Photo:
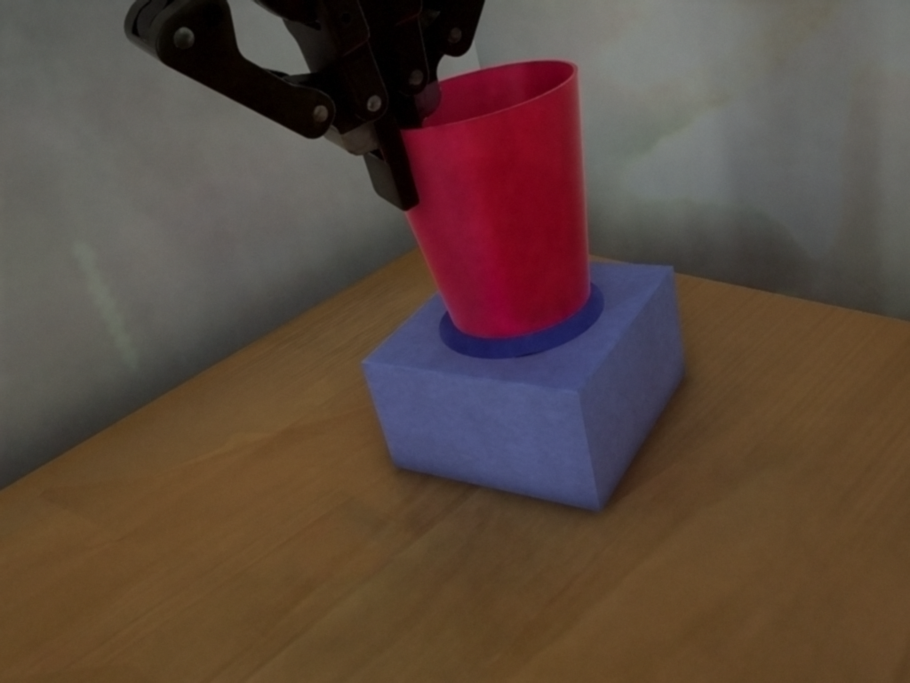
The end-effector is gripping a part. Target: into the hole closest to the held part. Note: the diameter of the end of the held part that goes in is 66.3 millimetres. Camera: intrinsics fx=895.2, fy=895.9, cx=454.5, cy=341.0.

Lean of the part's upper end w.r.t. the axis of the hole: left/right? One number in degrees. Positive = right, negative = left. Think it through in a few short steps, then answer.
Lower end at [520, 302]
50 mm back along its center line: [492, 185]
If it were straight, that would be at [495, 186]
The difference has a component of 2.9 px left
At about 2.68 px/mm, that's 2.9 / 2.68 = 1.1 mm
Its upper end leans asin(1.1 / 50) = 1° that way, so its lower end points right
So: -1
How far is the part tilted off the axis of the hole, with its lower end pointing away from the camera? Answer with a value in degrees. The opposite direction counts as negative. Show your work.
Lower end at [520, 302]
50 mm back along its center line: [492, 185]
If it were straight, that would be at [495, 186]
The difference has a component of 2.0 px away from the camera
At about 0.94 px/mm, that's 2.0 / 0.94 = 2.1 mm
Its upper end leans asin(2.1 / 50) = 2° that way, so its lower end points towards the camera
So: -2
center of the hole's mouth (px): [520, 312]
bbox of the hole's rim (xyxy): [438, 272, 604, 359]
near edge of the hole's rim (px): [529, 355]
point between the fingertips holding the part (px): [407, 193]
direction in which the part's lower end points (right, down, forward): [0.24, 0.86, 0.45]
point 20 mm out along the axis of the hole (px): [510, 268]
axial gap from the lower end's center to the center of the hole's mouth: 4.0 mm
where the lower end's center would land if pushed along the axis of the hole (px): [522, 311]
